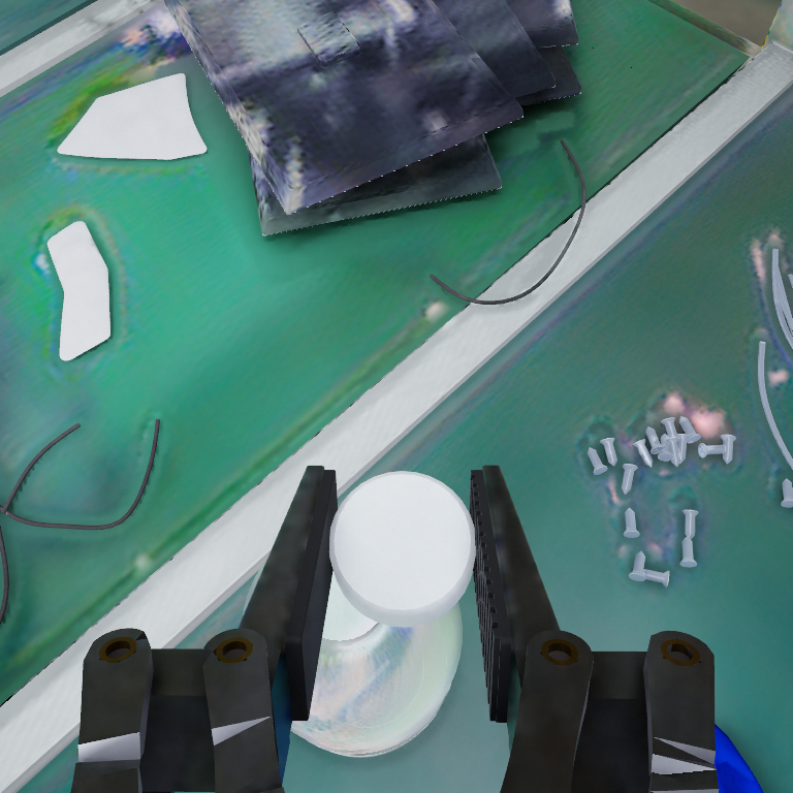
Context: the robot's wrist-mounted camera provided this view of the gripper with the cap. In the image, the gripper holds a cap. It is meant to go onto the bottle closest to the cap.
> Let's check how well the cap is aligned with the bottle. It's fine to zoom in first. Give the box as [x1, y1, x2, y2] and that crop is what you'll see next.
[230, 380, 580, 730]
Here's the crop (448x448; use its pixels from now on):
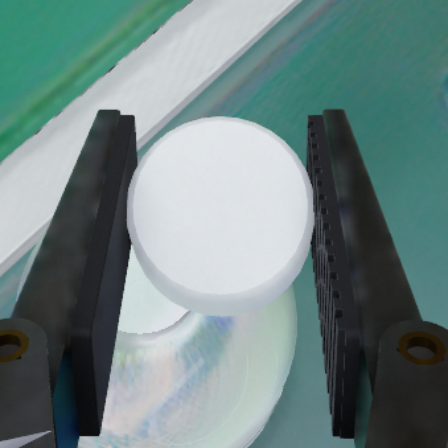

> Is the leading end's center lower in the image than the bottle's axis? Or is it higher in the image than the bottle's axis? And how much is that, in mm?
Lower, 1 mm

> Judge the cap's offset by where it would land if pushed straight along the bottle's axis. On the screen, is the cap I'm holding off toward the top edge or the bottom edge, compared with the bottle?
bottom

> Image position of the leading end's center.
(221, 223)

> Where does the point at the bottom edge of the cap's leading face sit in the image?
(222, 317)

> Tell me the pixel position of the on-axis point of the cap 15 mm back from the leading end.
(220, 206)

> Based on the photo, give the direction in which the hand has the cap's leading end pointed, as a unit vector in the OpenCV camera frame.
[0.02, 0.41, 0.91]

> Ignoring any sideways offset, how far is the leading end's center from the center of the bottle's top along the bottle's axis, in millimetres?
Unclear when looking along the axis: roughly 31 to 56 mm. A side view would settle it.

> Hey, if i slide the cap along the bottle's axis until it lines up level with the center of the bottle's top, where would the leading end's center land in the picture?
(228, 273)
